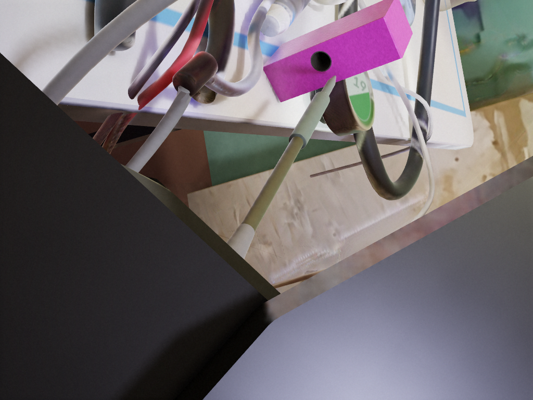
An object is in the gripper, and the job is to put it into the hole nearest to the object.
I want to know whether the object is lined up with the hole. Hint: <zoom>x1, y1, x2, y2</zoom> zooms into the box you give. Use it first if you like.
<zoom>300, 30, 400, 130</zoom>
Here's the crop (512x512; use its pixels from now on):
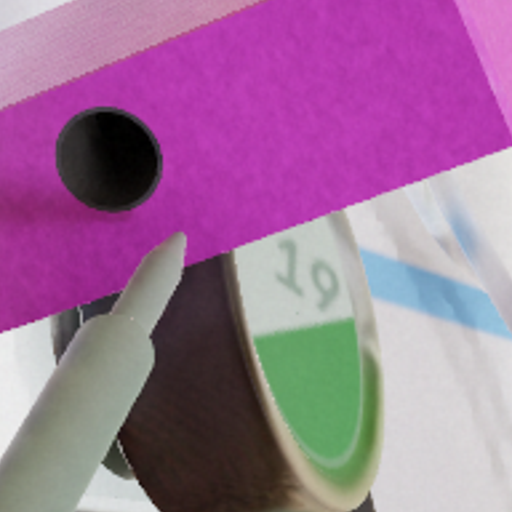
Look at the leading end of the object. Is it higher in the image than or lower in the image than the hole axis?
lower
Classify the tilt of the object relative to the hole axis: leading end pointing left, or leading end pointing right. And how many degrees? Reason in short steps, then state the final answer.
Leading end at (179,237)
30 mm back along its center line: (106,365)
If it were straight, that would be at (92,380)
The difference has a component of 12.5 px right
At about 11.13 px/mm, that's 12.5 / 11.13 = 1.1 mm
Its tail end leans asin(1.1 / 30) = 2° that way, so its leading end points left
So: left, 2 degrees
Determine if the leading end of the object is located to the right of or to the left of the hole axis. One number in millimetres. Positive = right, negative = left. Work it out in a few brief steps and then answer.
Leading end at (179,237), hole at (108,159)
Gap along the axis ≈ 6.3 mm
Pushed straight in, it lands at (195,210)
Its miss has a component of 90.9 px right
Scale that way ≈ 10.07 px/mm
Offset = 90.9 / 10.07 = 9.0 mm
So: 9.0
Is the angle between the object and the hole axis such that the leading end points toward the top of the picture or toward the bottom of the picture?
down
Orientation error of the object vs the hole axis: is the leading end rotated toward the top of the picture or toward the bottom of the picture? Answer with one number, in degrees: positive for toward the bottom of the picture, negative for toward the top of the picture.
3
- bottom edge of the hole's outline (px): (105,206)
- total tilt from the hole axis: 4 degrees
